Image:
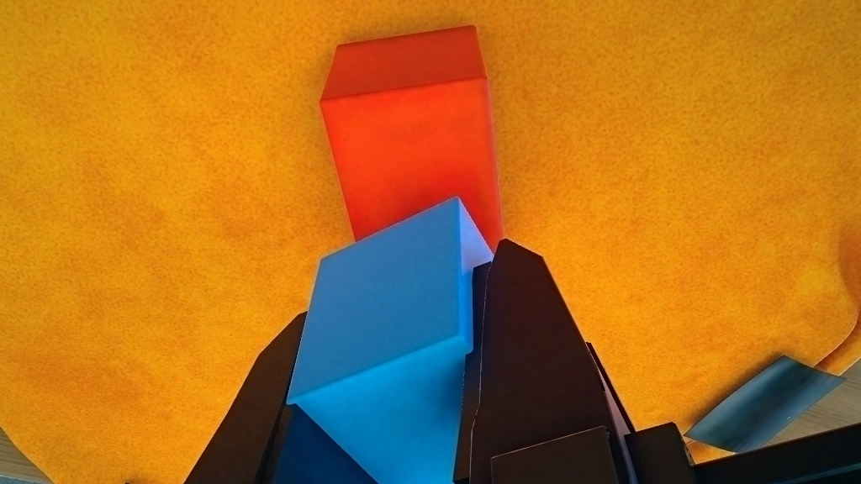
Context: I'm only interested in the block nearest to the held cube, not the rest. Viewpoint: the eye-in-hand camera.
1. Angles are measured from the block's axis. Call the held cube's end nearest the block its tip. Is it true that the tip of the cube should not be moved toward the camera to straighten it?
Yes
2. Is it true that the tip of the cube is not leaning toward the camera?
No
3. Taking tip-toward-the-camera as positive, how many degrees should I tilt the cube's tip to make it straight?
-2.6 degrees
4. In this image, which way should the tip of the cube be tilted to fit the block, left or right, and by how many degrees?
Left, 1.8 degrees
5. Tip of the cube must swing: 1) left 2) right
1
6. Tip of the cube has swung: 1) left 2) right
2
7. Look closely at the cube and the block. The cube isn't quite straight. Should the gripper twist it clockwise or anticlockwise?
clockwise
